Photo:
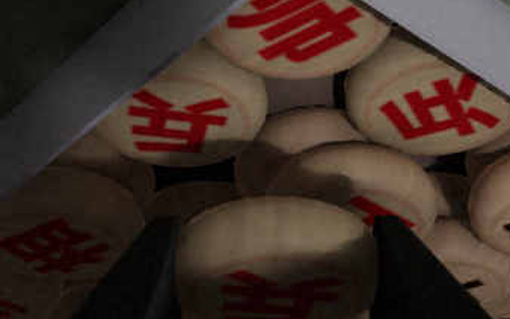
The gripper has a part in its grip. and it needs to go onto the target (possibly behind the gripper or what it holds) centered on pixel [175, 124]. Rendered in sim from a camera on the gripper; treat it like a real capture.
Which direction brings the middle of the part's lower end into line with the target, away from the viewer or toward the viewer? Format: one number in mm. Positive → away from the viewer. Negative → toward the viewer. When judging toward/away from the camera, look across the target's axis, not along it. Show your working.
Leading end at (275, 241), target at (175, 124)
Gap along the axis ≈ 21.0 mm
Pushed straight on, it lands at (273, 108)
Its miss has a component of 18.5 px toward the viewer
Scale that way ≈ 4.18 px/mm
Offset = 18.5 / 4.18 = 4.4 mm
Answer: 4.4
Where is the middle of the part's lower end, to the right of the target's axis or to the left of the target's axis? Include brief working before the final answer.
Leading end at (275, 241), target at (175, 124)
Gap along the axis ≈ 21.0 mm
Pushed straight on, it lands at (273, 108)
Its miss has a component of 98.1 px to the right
Scale that way ≈ 6.96 px/mm
Offset = 98.1 / 6.96 = 14.1 mm
Answer: right
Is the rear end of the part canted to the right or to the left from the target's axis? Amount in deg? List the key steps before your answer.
Leading end at (275, 241)
10 mm back along its center line: (276, 316)
If it were straight, that would be at (276, 315)
The difference has a component of 0.0 px to the right
At about 8.33 px/mm, that's 0.0 / 8.33 = 0.0 mm
Its rear end leans asin(0.0 / 10) = 0° that way
Answer: 0°
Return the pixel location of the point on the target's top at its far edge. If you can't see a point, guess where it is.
(176, 172)
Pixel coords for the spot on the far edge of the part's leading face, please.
(269, 286)
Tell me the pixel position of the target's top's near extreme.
(173, 69)
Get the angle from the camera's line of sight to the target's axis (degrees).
54°
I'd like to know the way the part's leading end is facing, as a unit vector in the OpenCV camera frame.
[-0.01, -0.75, 0.66]
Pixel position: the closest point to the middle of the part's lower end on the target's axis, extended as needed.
(165, 255)
